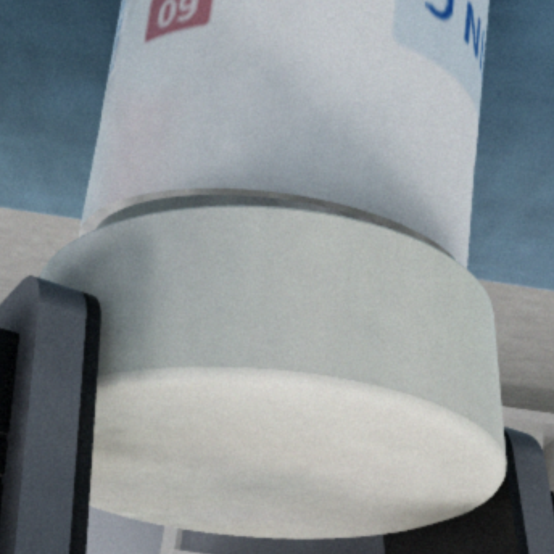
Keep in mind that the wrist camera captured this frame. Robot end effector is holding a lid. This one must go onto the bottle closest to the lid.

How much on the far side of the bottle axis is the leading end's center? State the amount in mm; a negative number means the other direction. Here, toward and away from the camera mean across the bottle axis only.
-7.5
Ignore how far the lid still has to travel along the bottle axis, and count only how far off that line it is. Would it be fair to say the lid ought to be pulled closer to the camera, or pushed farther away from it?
pushed
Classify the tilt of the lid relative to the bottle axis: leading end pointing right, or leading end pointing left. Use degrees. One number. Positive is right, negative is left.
-3.8
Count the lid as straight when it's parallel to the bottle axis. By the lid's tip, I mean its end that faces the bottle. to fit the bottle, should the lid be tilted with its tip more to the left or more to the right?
right
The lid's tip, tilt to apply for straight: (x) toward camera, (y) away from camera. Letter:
x
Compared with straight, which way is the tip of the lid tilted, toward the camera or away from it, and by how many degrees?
Away from the camera, 6.7°
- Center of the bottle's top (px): (268, 269)
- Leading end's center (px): (261, 317)
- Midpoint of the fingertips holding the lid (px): (259, 420)
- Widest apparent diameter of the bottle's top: 390 px
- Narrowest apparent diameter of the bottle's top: 138 px
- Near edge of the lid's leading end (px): (273, 204)
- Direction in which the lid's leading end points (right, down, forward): [0.08, -0.88, 0.47]
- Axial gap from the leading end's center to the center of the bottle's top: 8.7 mm
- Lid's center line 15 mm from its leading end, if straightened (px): (244, 442)
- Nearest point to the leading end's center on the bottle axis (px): (260, 335)
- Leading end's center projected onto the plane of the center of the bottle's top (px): (270, 248)
